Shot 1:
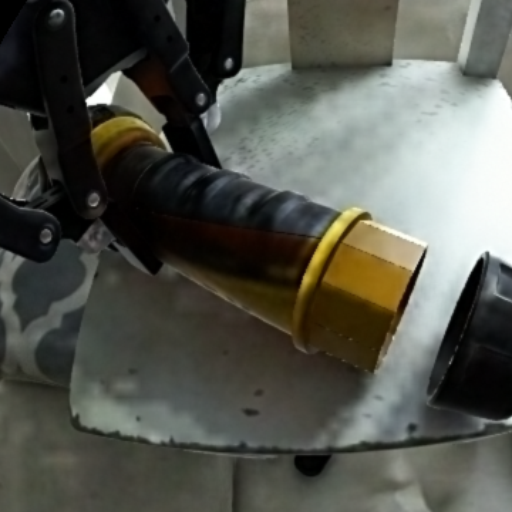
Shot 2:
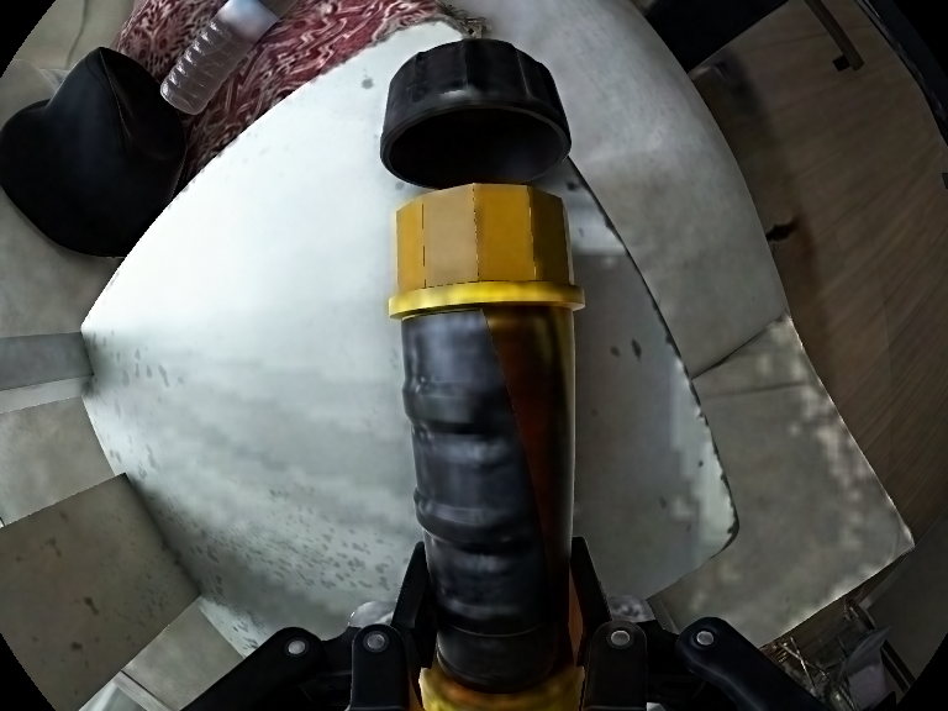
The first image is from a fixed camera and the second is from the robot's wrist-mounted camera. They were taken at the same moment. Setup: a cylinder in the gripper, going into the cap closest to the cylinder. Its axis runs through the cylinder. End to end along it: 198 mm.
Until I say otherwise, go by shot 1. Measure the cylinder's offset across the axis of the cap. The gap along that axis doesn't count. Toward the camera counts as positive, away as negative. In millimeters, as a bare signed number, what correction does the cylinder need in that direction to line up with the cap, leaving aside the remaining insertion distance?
2.2
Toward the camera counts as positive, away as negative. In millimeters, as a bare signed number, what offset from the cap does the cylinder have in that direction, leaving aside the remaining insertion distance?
-2.2
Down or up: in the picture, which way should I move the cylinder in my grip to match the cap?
up
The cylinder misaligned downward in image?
Yes
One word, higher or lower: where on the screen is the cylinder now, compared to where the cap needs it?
lower
